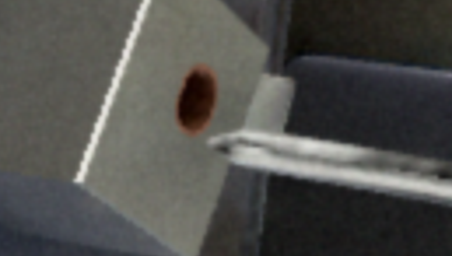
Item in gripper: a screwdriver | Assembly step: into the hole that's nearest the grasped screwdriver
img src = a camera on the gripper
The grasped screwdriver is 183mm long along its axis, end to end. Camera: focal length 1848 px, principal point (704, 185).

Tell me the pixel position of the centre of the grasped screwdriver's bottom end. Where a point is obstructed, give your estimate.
(210, 141)
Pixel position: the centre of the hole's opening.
(197, 100)
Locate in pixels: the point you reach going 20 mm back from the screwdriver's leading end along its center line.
(340, 163)
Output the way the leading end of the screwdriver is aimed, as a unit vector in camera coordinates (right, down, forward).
[-0.84, -0.13, 0.53]
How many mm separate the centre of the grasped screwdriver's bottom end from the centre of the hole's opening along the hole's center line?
2.9 mm
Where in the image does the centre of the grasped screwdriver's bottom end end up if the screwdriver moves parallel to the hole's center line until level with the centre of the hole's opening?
(188, 138)
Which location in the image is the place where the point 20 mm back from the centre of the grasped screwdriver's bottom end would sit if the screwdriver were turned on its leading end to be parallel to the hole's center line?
(368, 166)
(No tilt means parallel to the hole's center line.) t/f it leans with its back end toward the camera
true
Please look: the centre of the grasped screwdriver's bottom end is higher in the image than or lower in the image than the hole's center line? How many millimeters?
lower, 4.4 mm
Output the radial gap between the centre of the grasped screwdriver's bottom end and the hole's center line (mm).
4.5 mm
